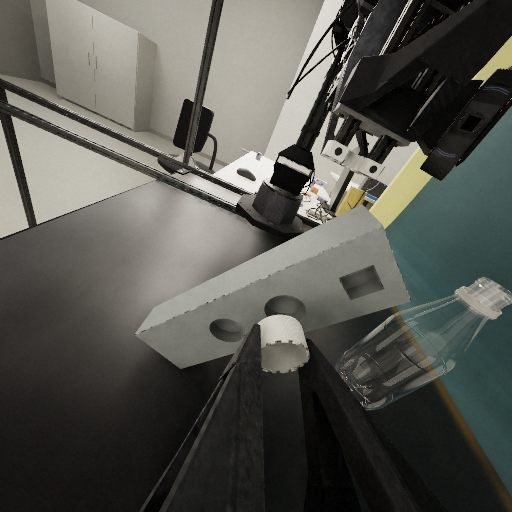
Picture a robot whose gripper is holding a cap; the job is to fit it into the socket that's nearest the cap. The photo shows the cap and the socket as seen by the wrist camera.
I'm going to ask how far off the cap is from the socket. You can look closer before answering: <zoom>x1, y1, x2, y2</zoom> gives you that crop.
<zoom>210, 250, 350, 390</zoom>
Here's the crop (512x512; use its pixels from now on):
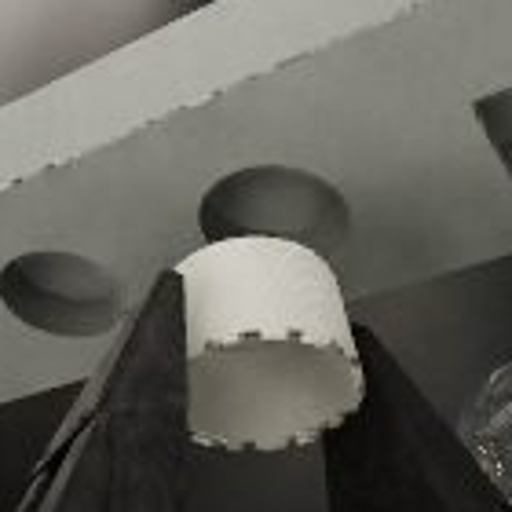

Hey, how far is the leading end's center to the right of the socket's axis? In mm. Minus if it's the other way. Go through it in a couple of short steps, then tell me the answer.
Leading end at [247, 293], socket at [273, 221]
Gap along the axis ≈ 25.6 mm
Pushed straight in, it lands at [251, 184]
Its miss has a component of 23.2 px to the left
Scale that way ≈ 5.0 px/mm
Offset = 23.2 / 5.0 = 4.6 mm
Final answer: -4.6

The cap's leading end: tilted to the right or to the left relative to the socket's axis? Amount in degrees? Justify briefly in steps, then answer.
Leading end at [247, 293]
10 mm back along its center line: [255, 346]
If it were straight, that would be at [246, 346]
The difference has a component of 9.5 px to the right
At about 6.38 px/mm, that's 9.5 / 6.38 = 1.5 mm
Its back end leans asin(1.5 / 10) = 9° that way, so its leading end points to the left
Final answer: 9° left

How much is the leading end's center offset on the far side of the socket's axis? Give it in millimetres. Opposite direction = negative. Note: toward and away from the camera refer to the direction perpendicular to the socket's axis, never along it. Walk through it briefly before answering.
Leading end at [247, 293], socket at [273, 221]
Gap along the axis ≈ 25.6 mm
Pushed straight in, it lands at [251, 184]
Its miss has a component of 35.7 px nearer to the camera
Scale that way ≈ 3.55 px/mm
Offset = 35.7 / 3.55 = 10.1 mm
Final answer: -10.1
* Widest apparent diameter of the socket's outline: 152 px
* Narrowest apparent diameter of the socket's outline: 105 px
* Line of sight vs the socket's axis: 47°
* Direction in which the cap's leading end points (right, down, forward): [-0.03, -0.53, 0.85]
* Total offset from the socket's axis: 11.1 mm
